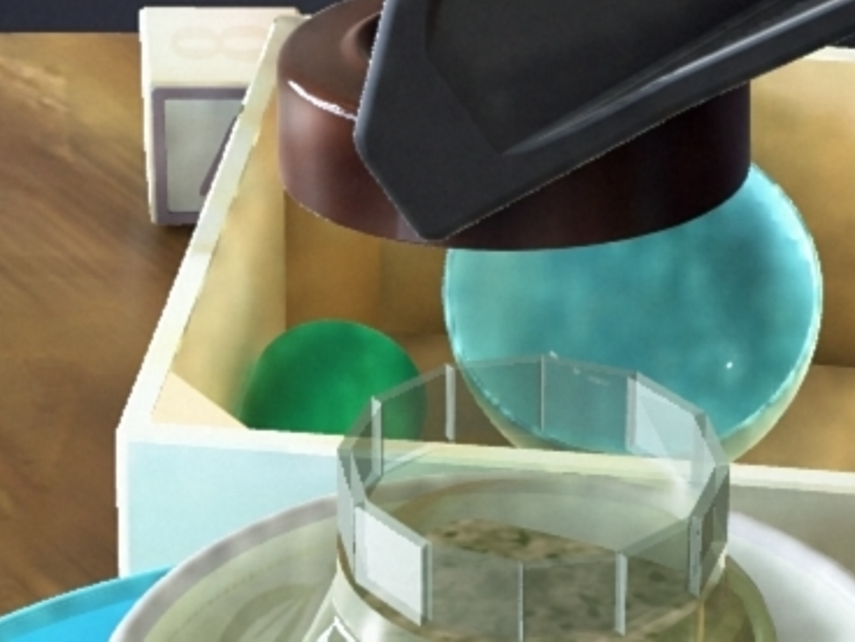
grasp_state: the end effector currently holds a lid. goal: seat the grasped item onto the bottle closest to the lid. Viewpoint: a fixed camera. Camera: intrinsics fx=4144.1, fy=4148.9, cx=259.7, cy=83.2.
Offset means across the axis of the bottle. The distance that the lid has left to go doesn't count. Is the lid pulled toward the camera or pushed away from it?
pulled

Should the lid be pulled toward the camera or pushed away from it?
pushed

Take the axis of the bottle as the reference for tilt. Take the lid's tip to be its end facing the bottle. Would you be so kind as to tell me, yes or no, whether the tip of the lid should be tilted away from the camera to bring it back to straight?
Yes

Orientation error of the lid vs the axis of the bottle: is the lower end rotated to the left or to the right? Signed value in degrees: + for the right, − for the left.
1

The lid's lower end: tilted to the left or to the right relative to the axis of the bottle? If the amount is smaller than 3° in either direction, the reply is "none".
none
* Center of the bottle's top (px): (533, 456)
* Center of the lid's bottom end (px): (513, 164)
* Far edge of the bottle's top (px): (534, 353)
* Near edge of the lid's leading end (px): (510, 253)
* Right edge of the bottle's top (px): (729, 460)
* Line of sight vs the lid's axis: 69°
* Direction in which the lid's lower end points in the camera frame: [0.03, 0.94, 0.34]
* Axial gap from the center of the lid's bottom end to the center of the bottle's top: 34.5 mm
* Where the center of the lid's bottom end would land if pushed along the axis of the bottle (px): (509, 470)
